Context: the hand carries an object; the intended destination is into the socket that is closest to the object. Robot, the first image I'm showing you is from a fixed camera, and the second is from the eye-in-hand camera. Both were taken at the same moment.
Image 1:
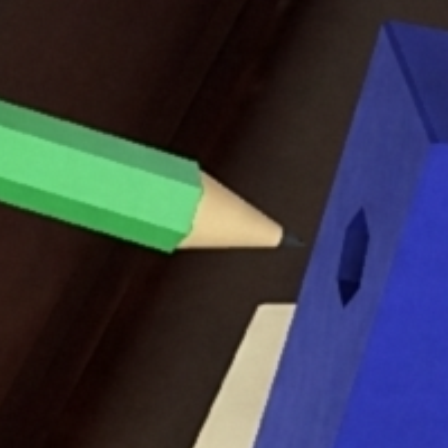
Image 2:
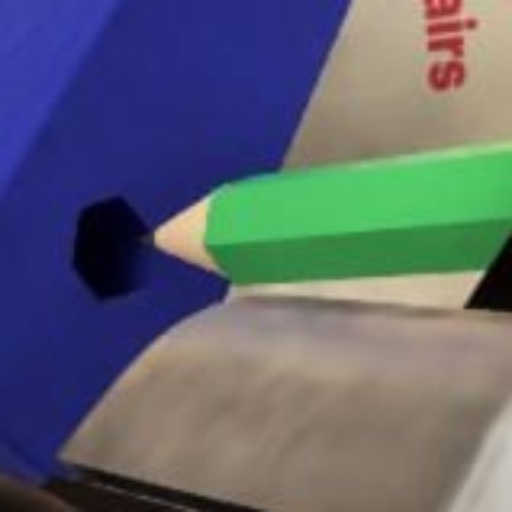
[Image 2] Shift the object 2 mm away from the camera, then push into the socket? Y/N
No. Swing the object's back end 5° up in the image and 8° away from the camera, pivoting on its leading end. Then make that move, and slide it straight in.
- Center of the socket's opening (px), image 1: (352, 257)
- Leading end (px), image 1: (304, 245)
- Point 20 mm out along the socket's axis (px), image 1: (127, 219)
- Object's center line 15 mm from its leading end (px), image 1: (142, 195)
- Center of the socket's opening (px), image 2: (114, 250)
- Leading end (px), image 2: (142, 240)
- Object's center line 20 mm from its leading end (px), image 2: (333, 221)
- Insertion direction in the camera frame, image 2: [-0.84, 0.26, 0.48]
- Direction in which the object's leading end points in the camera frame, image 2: [-0.77, 0.18, 0.61]
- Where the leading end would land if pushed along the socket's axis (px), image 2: (96, 251)
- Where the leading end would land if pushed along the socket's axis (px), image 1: (359, 254)
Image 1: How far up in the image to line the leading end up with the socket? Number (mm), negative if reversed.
0
